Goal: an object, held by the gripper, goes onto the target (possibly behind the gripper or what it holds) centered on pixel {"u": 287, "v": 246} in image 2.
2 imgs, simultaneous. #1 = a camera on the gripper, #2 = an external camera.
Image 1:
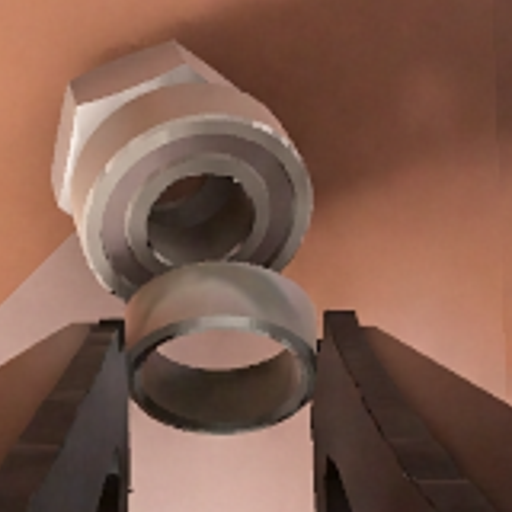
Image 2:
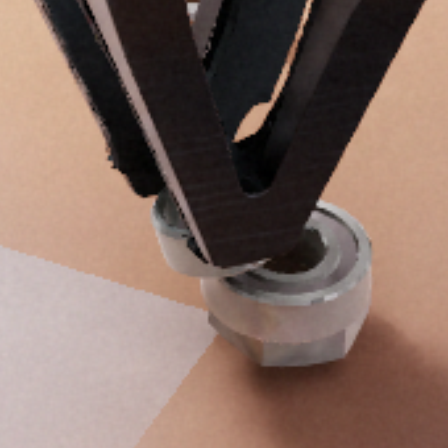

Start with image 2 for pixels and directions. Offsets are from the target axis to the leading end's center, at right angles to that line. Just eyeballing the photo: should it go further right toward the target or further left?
It should go further right.

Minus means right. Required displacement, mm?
-6.9 mm

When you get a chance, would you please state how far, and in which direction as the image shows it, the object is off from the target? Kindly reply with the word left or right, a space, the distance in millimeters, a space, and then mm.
left 6.9 mm

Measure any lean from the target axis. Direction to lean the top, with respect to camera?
Toward the camera.

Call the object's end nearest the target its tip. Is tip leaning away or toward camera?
toward

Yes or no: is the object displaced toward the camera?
Yes

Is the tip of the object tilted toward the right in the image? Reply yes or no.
yes
